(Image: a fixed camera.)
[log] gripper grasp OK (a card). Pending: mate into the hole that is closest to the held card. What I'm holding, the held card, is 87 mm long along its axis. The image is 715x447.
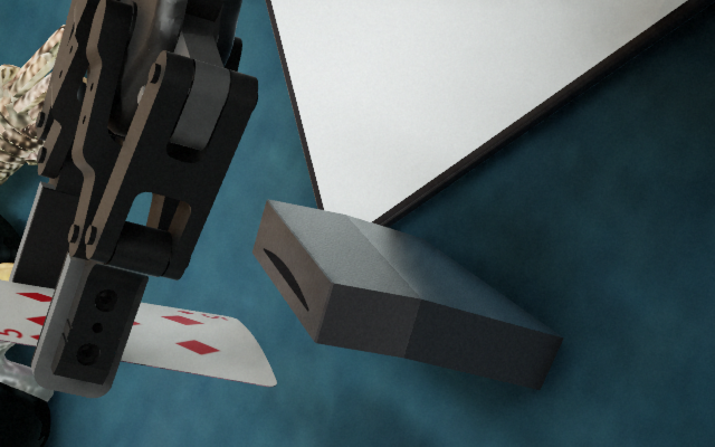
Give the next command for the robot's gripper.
Shift the card 23.5 mm toward the top of the picture and 5.5 mm further from the camera. Then guide it straight in.
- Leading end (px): [257, 347]
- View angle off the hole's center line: 72°
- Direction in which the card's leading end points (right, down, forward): [0.92, 0.18, 0.36]
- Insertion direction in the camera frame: [0.92, 0.18, 0.35]
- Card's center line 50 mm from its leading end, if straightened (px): [95, 320]
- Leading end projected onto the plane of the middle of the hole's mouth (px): [278, 350]
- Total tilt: 1°
